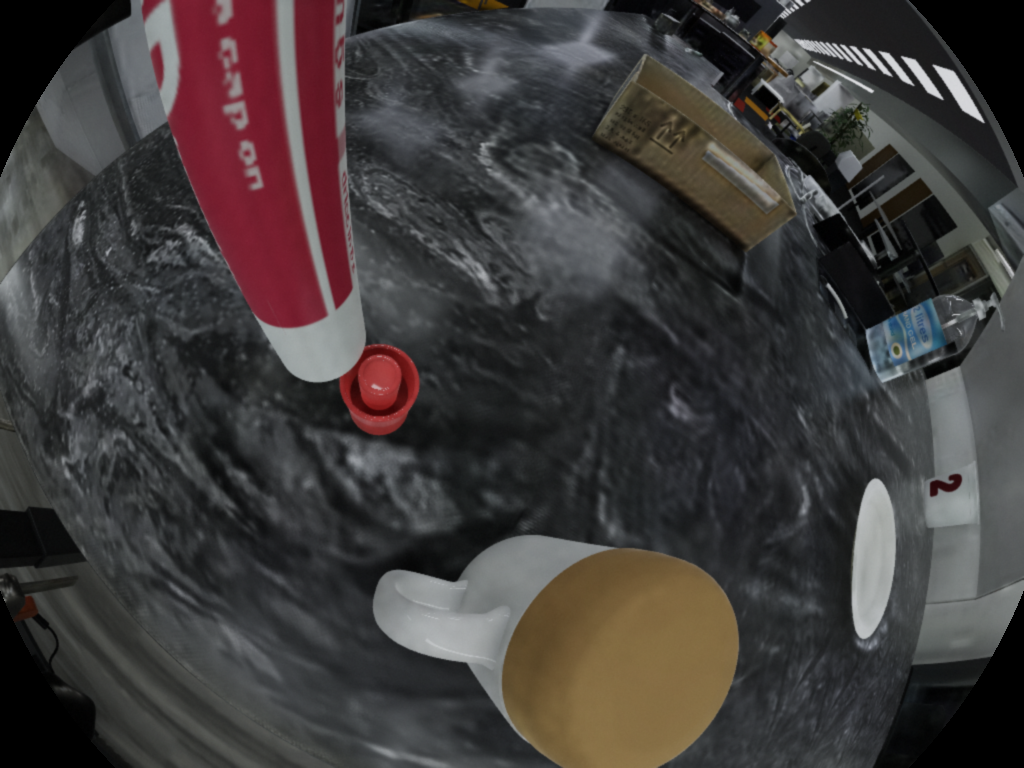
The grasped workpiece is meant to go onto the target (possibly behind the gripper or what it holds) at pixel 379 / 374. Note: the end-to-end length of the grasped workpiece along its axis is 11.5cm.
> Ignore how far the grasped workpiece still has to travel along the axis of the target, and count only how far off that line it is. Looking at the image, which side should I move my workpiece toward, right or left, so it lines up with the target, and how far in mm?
Right, 10.7 mm
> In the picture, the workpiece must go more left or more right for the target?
More right
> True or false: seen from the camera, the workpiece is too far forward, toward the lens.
False
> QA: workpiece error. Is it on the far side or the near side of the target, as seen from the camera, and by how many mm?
Far side, 3.9 mm
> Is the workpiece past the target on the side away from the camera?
Yes
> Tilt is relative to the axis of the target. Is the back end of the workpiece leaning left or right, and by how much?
Left, 4°
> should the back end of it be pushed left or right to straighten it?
right
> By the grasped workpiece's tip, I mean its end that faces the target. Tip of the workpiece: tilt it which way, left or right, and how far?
4° to the left
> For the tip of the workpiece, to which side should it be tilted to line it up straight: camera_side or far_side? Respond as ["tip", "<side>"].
["tip", "far_side"]
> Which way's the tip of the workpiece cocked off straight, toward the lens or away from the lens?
Toward
